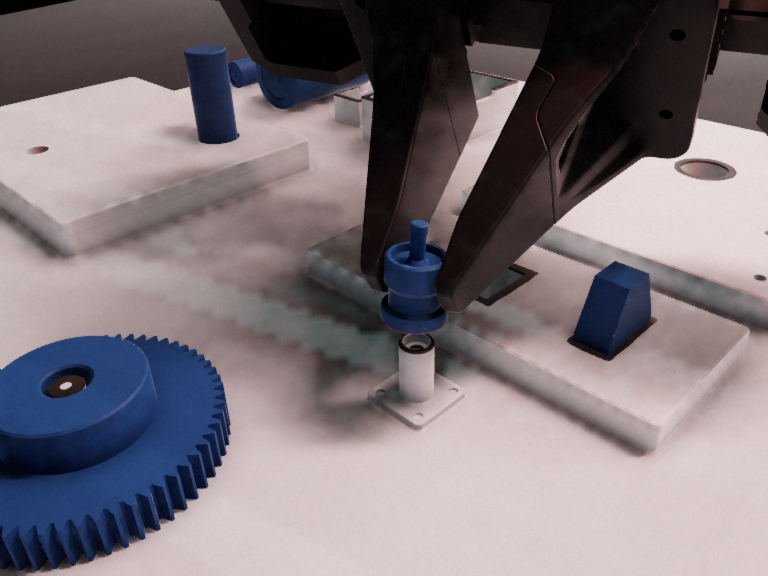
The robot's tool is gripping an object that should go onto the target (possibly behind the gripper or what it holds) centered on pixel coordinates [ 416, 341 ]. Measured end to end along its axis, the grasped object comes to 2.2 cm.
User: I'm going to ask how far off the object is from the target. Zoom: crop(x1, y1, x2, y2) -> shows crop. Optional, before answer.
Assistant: crop(300, 210, 570, 480)
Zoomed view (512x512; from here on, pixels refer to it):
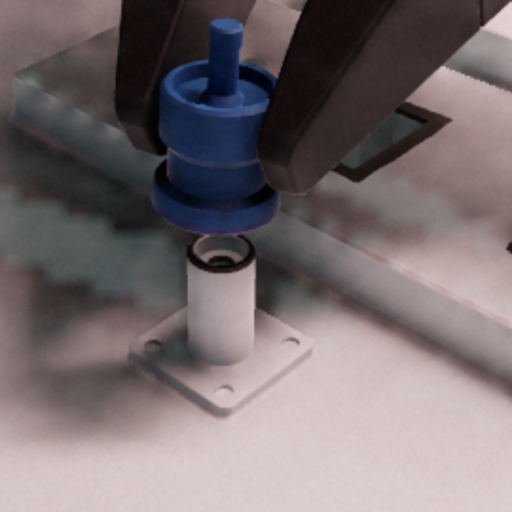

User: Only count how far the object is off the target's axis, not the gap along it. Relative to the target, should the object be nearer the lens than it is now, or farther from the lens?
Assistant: Farther

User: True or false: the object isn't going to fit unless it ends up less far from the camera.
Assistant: False

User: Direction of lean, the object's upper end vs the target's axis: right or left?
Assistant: right

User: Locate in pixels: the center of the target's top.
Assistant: (221, 248)

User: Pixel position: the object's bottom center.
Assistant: (215, 203)

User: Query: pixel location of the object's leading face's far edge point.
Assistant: (215, 171)

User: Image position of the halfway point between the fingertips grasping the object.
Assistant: (218, 163)

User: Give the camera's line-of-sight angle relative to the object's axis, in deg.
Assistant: 59

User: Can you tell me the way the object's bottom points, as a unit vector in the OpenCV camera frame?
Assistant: [-0.03, 0.87, 0.49]

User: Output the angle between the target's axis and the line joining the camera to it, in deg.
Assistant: 54

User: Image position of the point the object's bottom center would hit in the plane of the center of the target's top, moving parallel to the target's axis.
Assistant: (215, 284)

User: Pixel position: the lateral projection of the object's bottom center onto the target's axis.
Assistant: (220, 169)
